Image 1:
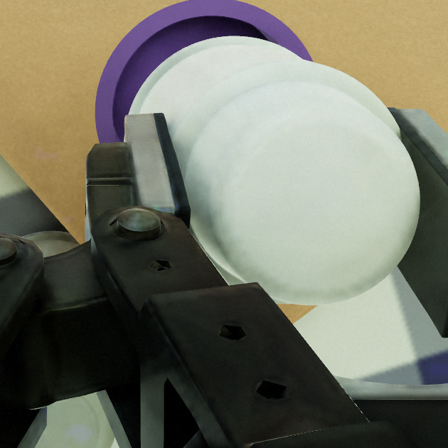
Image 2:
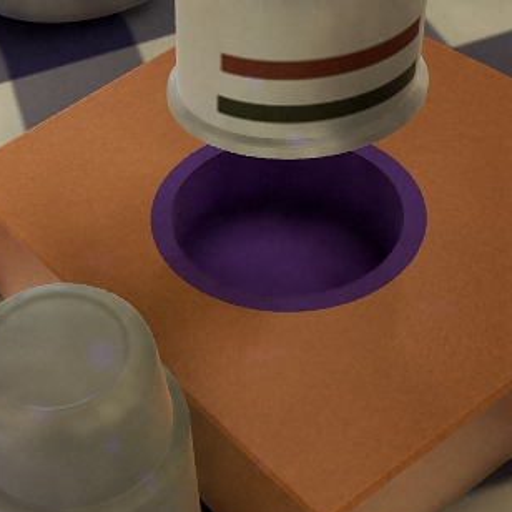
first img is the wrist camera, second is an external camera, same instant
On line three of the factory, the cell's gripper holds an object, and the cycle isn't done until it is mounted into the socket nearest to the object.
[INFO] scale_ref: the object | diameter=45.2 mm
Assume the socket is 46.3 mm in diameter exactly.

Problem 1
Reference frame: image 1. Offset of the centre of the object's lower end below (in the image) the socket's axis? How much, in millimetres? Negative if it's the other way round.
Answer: 1
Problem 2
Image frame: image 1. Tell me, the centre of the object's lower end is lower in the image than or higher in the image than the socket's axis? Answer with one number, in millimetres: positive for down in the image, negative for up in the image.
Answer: 1
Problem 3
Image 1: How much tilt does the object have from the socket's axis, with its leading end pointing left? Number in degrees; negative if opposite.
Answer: 0
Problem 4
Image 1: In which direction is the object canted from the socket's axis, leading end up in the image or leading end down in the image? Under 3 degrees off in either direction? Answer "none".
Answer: Down
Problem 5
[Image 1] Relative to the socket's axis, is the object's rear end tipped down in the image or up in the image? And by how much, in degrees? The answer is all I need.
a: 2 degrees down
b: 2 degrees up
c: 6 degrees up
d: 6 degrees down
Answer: c
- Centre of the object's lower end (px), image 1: [230, 143]
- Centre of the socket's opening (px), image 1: [208, 111]
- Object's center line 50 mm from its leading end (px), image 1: [285, 183]
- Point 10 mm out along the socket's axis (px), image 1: [214, 119]
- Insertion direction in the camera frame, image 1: [0.03, -0.20, 0.98]
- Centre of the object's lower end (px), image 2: [292, 91]
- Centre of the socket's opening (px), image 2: [283, 211]
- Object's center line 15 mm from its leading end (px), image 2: [296, 16]
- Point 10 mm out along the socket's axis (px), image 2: [285, 175]
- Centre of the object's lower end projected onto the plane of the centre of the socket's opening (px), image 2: [284, 213]
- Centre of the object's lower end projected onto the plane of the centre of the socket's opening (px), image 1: [208, 113]
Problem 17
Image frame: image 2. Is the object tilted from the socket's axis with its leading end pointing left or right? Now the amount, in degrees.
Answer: Right, 1 degree
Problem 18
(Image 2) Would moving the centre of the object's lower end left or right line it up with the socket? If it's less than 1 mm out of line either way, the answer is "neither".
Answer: neither
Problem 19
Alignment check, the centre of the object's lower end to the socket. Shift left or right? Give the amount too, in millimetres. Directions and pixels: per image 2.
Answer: 0 mm
